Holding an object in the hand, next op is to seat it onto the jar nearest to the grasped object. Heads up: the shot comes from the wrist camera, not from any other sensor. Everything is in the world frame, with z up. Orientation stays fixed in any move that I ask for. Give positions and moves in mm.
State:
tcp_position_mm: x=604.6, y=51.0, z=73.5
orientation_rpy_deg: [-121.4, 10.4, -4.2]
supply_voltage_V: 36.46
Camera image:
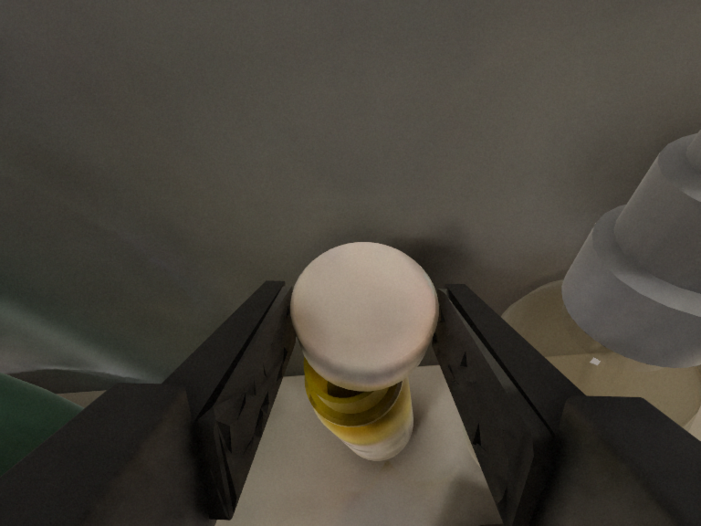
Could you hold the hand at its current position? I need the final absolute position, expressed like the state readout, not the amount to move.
x=604.6, y=51.0, z=73.5

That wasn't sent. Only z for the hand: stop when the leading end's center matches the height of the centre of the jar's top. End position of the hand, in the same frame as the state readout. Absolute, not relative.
x=604.6, y=51.0, z=54.8
